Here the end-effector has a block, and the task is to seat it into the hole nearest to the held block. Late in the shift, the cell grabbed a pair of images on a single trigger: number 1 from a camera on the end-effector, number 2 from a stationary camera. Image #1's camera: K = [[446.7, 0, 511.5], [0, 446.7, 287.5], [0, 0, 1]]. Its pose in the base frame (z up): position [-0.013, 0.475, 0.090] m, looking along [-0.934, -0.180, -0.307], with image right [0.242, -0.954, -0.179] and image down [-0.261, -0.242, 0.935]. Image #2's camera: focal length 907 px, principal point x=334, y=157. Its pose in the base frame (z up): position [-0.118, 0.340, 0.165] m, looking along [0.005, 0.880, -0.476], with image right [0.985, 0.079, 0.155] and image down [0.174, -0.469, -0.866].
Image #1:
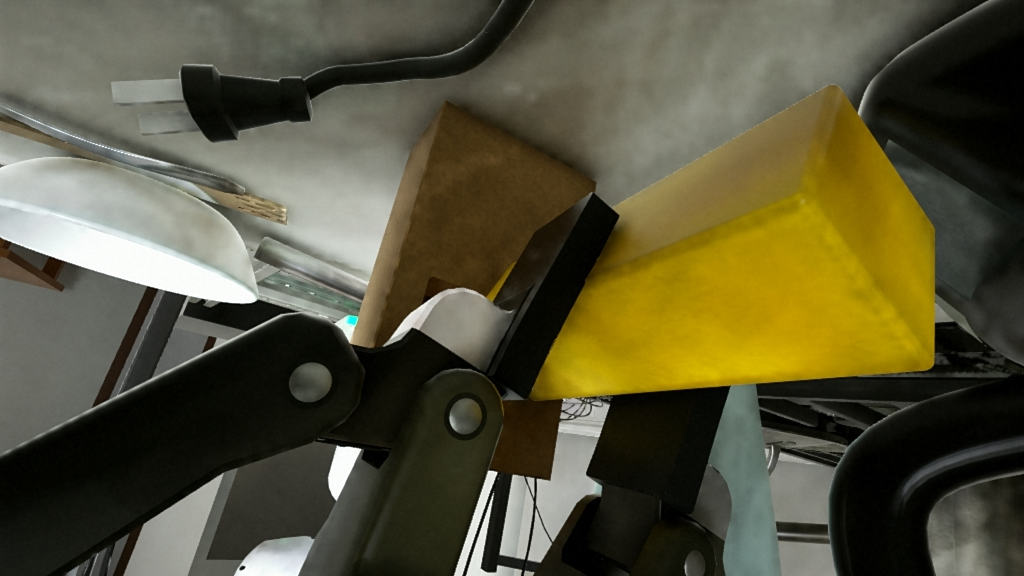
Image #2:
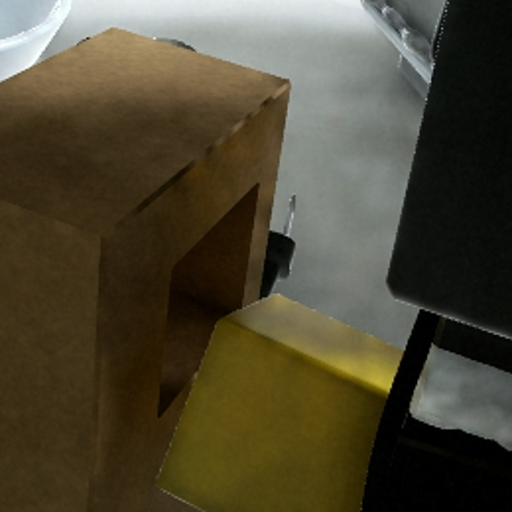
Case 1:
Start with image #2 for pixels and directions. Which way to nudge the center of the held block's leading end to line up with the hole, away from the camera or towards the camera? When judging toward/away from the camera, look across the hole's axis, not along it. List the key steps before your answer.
Image #2: leading end at x=217, y=380, hole at x=210, y=295
Image #1: leading end at x=522, y=330, hole at x=468, y=344
Let g be the gap along the axis, d the offset away from image #2's camera, and s the offset downward in image #2
s ≈ 12.2 mm
In image #2 it looks 5.9 mm out along the axis: 0.95 g + 0.31 d - 0.01 s = 5.9
In image #1 it looks -1.0 mm across the axis (down is positive): -0.92 d - 0.39 s = -1.0
Solving: g = 7.7 mm, d = -4.1 mm
Answer: away
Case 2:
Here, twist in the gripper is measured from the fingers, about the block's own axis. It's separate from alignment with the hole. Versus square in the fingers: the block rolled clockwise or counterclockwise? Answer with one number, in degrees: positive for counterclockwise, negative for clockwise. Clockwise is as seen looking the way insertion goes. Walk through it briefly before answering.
Across its leading end, its midline runs from x=188, y=457 to x=248, y=302
Square in the fingers, that would run from x=191, y=454 to x=245, y=303
So it's rolled about 6° clockwise
Answer: -6
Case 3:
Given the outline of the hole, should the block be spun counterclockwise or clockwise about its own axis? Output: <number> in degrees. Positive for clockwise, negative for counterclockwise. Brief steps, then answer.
Across its leading end, its midline runs from x=188, y=457 to x=248, y=302
Matched to the hole, that would run from x=204, y=439 to x=233, y=315
So it's rolled about 25° clockwise
Answer: -25
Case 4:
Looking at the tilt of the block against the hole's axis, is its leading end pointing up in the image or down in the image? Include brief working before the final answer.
Leading end at x=217, y=380
20 mm back along its center line: x=332, y=435
If it were straight, that would be at x=335, y=426
The difference has a component of 9.1 px down in the image
At about 6.78 px/mm, that's 9.1 / 6.78 = 1.3 mm
Its back end leans asin(1.3 / 20) = 4° that way, so its leading end points up in the image
Answer: up
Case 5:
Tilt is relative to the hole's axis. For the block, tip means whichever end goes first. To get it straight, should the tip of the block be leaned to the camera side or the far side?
Lean it 2° to the far side.
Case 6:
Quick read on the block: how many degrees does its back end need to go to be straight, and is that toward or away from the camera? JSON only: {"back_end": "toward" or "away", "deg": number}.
{"back_end": "toward", "deg": 2}
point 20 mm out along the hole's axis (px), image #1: x=503, y=337
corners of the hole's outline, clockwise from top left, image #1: x=429, y=274, x=526, y=309, x=506, y=412, x=399, y=386
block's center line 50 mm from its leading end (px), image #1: x=669, y=283
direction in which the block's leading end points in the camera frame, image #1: [-0.52, 0.25, 0.82]
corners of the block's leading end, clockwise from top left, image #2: x=216, y=316, x=273, y=290, x=218, y=432, x=151, y=487
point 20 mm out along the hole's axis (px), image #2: x=321, y=336
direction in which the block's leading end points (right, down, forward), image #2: [-0.91, -0.37, 0.21]
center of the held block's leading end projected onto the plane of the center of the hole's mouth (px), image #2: x=174, y=363
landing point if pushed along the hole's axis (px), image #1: x=508, y=333
